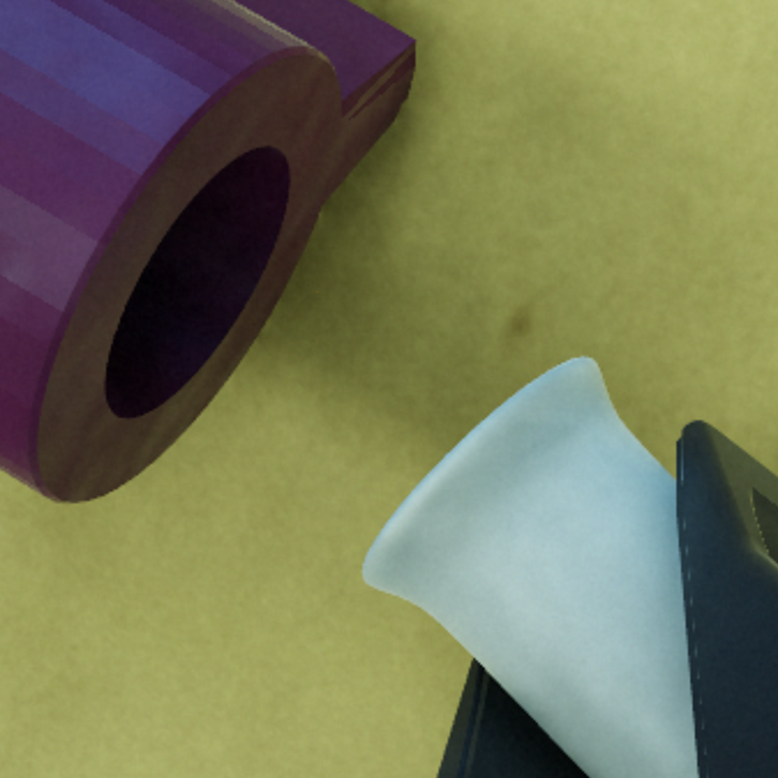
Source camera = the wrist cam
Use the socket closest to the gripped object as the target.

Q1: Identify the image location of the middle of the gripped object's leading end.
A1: (474, 465)
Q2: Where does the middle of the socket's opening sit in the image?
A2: (201, 284)
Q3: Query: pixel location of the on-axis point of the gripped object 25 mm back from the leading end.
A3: (660, 656)
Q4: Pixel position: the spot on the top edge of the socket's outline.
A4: (282, 152)
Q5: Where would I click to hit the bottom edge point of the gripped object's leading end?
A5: (362, 576)
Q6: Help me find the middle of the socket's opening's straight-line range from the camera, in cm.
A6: 16.8 cm
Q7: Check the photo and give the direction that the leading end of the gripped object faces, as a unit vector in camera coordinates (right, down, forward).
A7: [-0.70, -0.71, 0.11]
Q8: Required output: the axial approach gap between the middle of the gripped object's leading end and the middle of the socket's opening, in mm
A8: 33.0 mm
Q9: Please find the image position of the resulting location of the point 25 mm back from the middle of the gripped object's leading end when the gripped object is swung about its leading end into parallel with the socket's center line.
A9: (703, 601)
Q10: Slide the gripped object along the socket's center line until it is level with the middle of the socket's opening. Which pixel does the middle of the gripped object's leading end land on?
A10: (180, 289)
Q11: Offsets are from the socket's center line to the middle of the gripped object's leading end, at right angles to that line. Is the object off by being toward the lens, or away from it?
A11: Toward the lens, 4.4 mm.
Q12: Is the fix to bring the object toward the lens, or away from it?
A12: Away from the lens, 4.4 mm.
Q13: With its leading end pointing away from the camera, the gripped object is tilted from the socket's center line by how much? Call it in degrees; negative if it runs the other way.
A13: 2
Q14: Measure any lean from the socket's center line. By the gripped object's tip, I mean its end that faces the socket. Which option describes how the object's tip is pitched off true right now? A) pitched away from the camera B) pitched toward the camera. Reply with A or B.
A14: A
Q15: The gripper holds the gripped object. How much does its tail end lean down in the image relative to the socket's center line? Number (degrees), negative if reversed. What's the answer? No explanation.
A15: 15
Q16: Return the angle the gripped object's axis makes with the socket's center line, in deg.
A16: 15°
